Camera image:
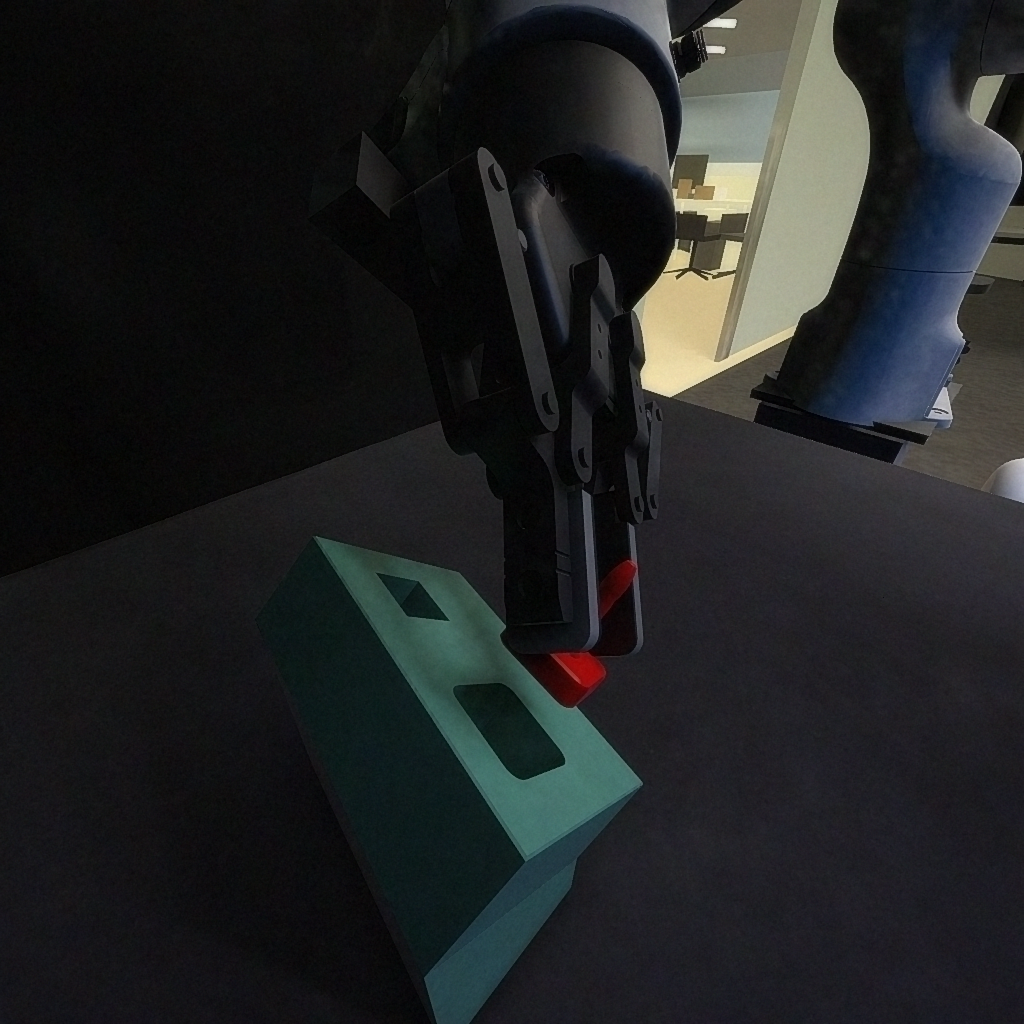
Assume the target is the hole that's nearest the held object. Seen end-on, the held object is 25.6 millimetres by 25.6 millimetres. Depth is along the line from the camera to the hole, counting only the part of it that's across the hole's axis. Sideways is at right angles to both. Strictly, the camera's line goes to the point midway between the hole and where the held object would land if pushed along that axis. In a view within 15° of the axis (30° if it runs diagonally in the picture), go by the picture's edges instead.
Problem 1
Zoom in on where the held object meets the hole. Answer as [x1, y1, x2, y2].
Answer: [400, 510, 710, 820]
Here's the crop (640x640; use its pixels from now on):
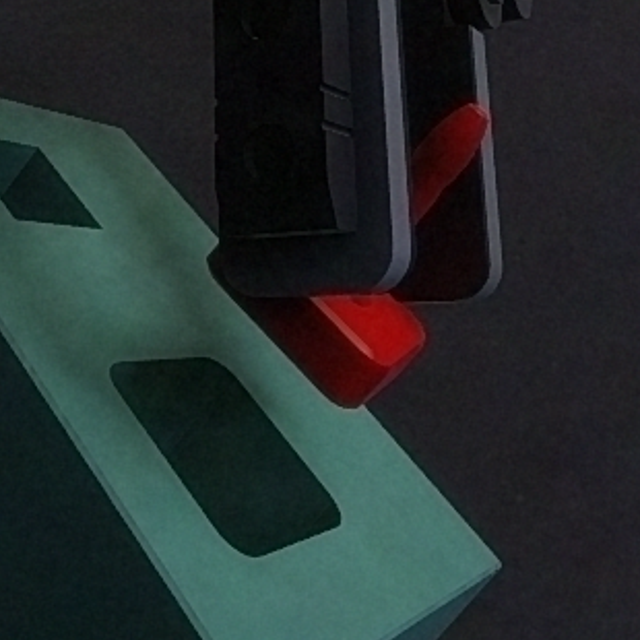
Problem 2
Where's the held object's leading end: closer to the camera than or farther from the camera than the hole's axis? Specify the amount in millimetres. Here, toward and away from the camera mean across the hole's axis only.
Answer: farther, 1.5 mm
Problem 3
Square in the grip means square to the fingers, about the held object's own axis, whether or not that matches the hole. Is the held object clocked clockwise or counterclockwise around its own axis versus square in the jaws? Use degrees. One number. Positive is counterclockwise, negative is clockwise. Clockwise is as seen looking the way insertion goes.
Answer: 12
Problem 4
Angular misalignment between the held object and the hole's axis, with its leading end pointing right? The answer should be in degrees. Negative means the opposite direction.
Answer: -1
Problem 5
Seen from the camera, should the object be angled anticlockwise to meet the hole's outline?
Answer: No
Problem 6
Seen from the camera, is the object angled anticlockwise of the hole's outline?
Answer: Yes
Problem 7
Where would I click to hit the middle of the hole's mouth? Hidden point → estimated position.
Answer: (228, 444)
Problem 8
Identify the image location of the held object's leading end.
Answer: (300, 322)
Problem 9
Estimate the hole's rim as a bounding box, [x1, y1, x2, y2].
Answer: [97, 356, 352, 564]
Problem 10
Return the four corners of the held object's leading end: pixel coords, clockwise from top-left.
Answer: (192, 262), (268, 244), (399, 376), (343, 422)
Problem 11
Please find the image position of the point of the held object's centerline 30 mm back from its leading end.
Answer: (448, 148)
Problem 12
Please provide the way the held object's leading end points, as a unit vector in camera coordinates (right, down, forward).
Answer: [-0.61, 0.78, 0.16]
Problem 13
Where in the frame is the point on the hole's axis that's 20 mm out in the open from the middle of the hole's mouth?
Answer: (322, 331)
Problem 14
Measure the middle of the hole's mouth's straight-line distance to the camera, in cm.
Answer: 14.6 cm
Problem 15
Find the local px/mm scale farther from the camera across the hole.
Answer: 3.5
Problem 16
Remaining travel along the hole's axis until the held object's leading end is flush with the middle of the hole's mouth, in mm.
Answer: 18.5 mm
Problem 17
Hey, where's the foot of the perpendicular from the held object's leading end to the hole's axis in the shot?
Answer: (314, 339)
